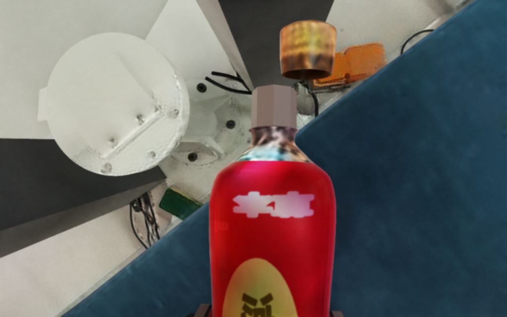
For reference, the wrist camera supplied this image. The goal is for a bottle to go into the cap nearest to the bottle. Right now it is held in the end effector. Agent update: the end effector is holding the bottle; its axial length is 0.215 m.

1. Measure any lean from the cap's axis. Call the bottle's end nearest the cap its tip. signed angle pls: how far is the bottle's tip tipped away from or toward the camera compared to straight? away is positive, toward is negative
+8°

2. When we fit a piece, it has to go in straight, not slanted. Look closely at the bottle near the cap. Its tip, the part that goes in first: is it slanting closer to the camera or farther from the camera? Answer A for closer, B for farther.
B

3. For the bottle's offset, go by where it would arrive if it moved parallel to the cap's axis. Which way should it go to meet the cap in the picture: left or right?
Right
